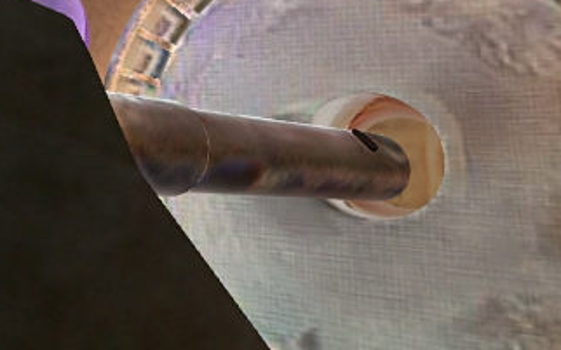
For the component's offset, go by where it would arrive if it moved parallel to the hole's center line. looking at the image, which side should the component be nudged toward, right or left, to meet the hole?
left
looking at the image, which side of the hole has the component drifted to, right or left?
right
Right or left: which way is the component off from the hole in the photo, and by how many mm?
Right, 1.3 mm
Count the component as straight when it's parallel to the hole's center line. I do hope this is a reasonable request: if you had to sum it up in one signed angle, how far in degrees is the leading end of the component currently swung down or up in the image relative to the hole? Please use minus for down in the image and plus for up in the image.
-2°
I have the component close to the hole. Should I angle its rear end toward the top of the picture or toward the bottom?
Bottom
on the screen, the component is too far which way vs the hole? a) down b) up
a
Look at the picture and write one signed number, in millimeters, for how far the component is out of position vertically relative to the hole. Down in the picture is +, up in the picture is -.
+2.7 mm
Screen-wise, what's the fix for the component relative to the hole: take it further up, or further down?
Take it further up on the screen.
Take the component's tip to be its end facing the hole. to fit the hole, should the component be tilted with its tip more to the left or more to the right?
left
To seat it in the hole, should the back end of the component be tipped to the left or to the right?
right
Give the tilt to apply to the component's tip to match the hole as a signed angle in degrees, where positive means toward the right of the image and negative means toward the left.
-19°
